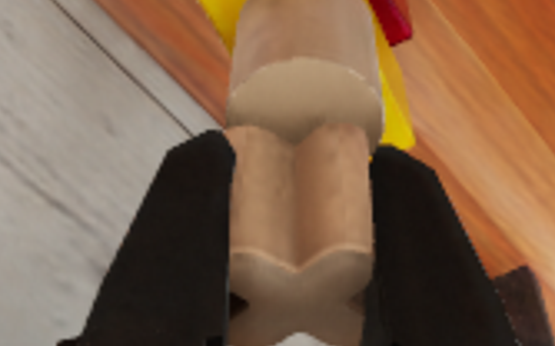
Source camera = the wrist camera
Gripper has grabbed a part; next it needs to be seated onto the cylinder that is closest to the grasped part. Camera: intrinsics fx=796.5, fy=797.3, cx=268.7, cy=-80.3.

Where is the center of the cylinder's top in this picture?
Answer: (305, 124)
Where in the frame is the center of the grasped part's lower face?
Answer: (296, 175)
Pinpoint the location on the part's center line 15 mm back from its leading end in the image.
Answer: (296, 248)
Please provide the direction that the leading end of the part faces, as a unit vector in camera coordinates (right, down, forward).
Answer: [0.02, -0.52, 0.85]
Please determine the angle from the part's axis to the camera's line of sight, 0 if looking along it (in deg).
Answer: 49
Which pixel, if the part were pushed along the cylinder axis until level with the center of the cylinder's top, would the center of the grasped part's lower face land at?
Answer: (296, 169)
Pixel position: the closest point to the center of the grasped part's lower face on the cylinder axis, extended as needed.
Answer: (305, 130)
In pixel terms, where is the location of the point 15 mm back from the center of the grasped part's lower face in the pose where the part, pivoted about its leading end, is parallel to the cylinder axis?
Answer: (295, 243)
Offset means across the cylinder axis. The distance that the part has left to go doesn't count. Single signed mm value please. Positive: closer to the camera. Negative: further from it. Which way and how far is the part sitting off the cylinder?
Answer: -11
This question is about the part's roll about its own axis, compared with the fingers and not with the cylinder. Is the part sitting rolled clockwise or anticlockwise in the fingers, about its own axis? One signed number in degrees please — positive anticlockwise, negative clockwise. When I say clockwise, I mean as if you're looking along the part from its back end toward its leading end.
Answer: 7
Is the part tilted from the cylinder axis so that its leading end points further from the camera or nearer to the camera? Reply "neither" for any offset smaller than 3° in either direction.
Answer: nearer
